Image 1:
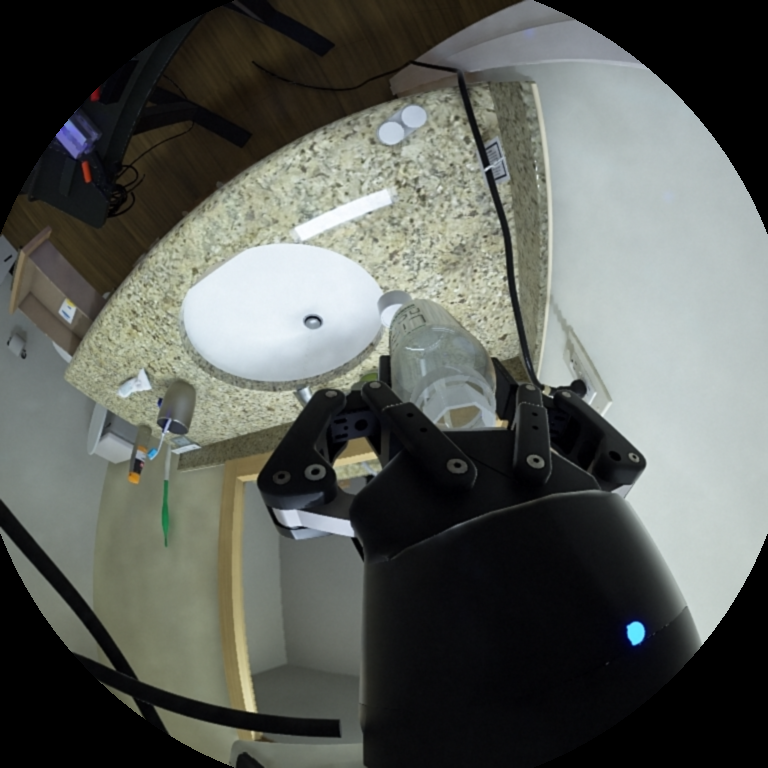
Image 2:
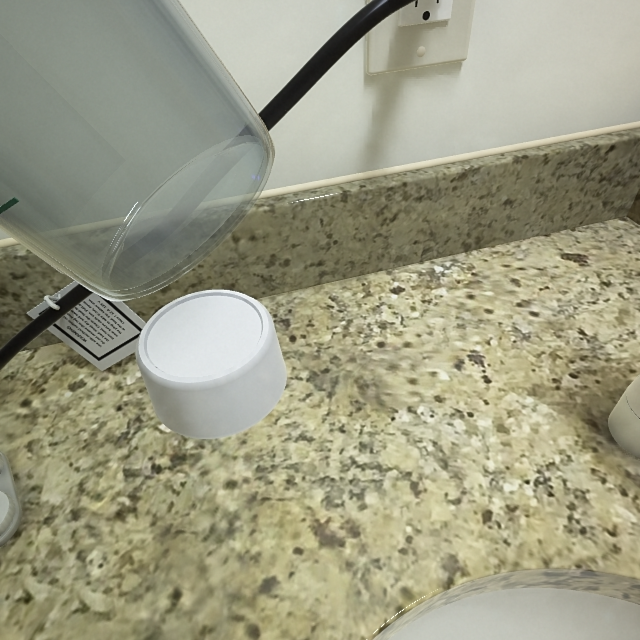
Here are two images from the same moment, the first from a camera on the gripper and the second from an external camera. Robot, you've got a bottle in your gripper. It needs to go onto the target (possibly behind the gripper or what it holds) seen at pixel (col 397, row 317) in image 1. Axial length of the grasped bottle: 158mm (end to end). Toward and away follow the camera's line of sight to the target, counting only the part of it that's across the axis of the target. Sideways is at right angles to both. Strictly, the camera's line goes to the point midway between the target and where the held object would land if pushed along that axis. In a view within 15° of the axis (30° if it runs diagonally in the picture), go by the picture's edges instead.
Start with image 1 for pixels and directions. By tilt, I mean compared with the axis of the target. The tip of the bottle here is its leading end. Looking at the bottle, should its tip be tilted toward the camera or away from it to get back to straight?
toward
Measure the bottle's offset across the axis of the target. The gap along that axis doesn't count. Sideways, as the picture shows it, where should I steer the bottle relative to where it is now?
Further left
